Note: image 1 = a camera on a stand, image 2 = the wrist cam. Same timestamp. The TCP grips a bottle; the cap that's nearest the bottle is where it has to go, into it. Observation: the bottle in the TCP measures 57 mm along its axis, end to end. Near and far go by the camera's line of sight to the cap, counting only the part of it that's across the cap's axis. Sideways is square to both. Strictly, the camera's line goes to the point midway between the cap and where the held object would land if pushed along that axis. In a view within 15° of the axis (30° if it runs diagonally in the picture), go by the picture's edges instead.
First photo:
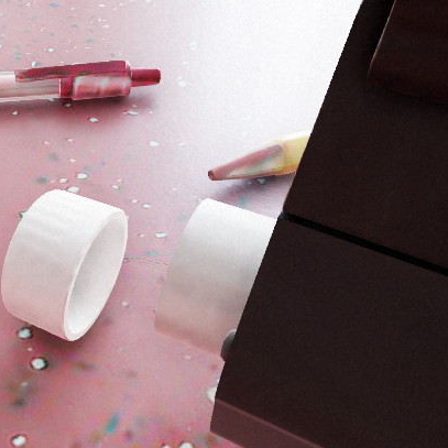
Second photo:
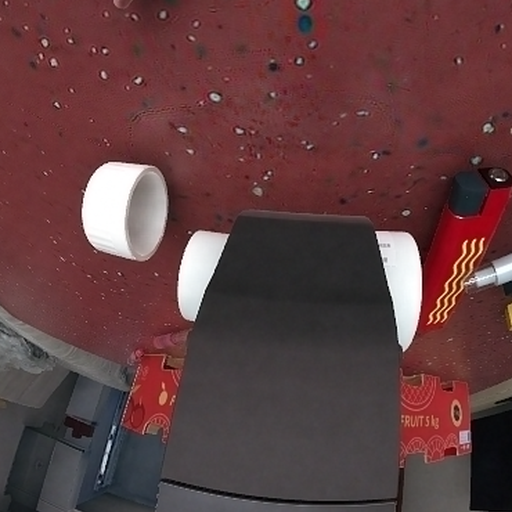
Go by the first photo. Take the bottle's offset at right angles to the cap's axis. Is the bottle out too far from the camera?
No
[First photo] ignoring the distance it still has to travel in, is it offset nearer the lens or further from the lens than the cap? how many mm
nearer the lens, 14 mm
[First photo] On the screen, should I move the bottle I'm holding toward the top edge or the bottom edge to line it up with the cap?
bottom
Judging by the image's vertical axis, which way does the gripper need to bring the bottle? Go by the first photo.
Down
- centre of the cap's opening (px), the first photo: (97, 276)
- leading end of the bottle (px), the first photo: (183, 267)
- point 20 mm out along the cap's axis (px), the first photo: (184, 311)
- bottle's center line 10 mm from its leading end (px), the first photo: (236, 286)
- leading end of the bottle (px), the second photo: (195, 275)
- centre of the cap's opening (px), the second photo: (148, 214)
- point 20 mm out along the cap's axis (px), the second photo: (209, 222)
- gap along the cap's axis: 19 mm
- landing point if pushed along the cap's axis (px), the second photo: (135, 263)
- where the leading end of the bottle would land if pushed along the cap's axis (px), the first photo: (91, 233)
